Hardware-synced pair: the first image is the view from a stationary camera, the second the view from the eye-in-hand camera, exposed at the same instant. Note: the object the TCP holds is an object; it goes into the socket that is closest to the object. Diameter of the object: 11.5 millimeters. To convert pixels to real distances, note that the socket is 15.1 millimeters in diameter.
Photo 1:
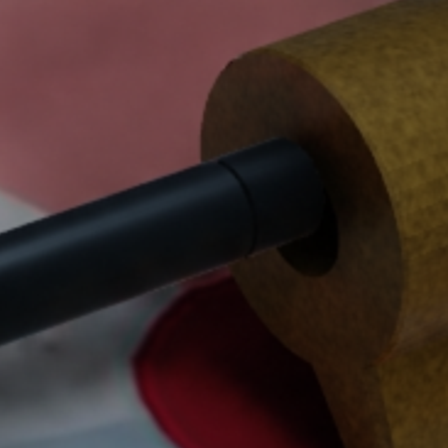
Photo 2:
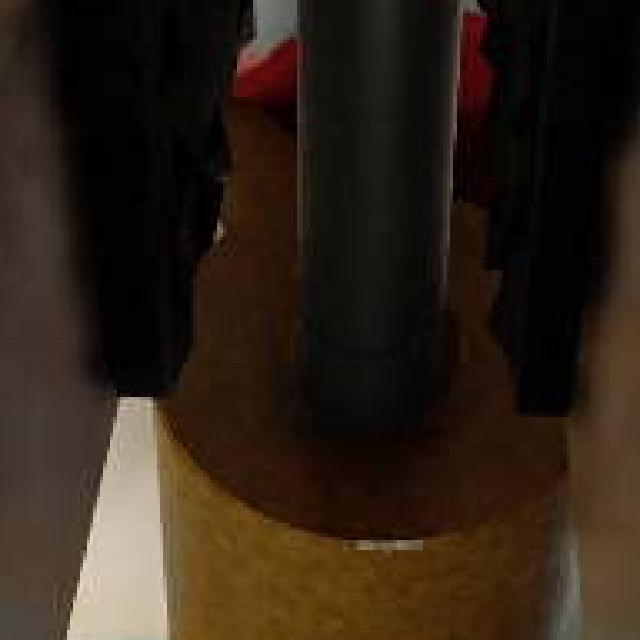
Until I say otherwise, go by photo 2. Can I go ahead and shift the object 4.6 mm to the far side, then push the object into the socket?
Yes. It's already straight, so go ahead.
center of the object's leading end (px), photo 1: [295, 185]
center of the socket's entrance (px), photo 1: [297, 214]
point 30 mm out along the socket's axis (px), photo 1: [78, 296]
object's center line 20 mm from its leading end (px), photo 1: [150, 236]
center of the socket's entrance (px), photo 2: [379, 342]
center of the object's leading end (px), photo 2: [369, 377]
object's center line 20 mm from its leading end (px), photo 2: [374, 203]
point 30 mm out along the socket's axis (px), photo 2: [391, 69]
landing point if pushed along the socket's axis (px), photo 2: [369, 386]
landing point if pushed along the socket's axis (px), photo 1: [302, 182]
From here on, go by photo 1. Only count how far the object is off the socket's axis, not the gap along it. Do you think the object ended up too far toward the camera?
Yes
